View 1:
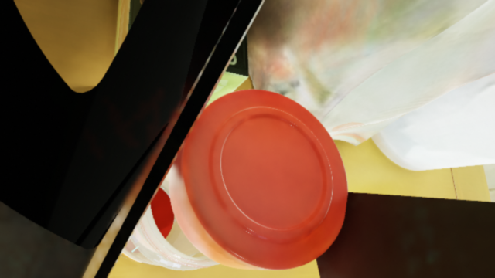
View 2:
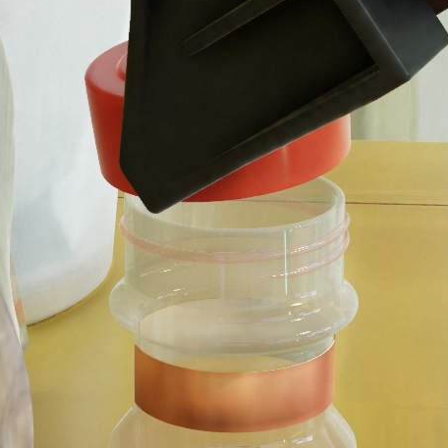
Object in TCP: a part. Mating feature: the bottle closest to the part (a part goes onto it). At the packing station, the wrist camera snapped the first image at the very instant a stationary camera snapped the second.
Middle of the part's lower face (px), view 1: (245, 187)
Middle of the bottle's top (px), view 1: (212, 194)
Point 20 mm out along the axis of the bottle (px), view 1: (239, 186)
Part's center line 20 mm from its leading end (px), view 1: (274, 170)
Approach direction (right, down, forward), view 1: [-0.48, 0.26, 0.84]
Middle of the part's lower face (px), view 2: (225, 155)
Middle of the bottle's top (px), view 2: (234, 194)
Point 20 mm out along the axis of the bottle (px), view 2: (235, 98)
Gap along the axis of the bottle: 5 mm
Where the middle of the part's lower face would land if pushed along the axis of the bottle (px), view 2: (225, 179)
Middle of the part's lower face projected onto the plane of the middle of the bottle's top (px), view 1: (238, 189)

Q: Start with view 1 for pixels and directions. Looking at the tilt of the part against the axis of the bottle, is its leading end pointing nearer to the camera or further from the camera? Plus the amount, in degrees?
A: Further, 1.4°

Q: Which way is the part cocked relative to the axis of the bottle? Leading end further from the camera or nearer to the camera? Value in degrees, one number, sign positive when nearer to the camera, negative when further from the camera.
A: -1.4

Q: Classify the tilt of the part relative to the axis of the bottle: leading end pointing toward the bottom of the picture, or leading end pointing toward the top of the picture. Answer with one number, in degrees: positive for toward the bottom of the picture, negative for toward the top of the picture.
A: 7.0

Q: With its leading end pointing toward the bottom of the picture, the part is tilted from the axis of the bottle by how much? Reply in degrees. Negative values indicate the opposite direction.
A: 7.0

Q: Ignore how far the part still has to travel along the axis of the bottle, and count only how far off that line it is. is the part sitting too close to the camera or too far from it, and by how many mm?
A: too far from the camera, 10 mm

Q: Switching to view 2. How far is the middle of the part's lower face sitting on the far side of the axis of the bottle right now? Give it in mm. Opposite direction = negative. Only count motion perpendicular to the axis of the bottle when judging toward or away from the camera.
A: 10

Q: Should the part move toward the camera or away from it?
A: toward

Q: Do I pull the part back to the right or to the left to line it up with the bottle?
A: right

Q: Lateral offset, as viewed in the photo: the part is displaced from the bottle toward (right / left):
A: Left
